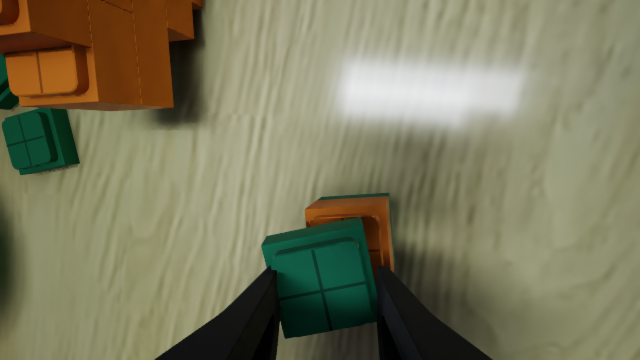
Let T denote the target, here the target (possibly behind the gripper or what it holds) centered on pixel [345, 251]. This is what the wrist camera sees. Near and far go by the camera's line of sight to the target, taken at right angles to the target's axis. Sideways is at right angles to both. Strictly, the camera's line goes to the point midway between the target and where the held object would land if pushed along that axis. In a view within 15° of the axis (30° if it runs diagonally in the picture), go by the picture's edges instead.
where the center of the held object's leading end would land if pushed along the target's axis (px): (333, 254)
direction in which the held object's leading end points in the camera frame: [0.03, -0.16, 0.99]
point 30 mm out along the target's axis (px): (328, 283)

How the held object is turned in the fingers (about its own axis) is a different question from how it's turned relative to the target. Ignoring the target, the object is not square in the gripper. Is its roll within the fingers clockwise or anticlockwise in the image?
Anticlockwise

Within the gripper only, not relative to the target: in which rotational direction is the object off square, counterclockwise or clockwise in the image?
Counterclockwise
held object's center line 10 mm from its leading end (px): (322, 284)

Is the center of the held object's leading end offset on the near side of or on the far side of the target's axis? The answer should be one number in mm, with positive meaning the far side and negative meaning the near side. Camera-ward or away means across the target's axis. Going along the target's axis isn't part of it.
3.4

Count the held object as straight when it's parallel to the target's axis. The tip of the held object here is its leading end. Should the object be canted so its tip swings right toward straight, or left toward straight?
Right

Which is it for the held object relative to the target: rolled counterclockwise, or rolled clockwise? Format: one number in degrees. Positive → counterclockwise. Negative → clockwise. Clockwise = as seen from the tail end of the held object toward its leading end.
6

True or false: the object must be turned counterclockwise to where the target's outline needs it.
False
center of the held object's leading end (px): (323, 271)
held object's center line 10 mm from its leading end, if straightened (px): (315, 283)
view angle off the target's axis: 21°
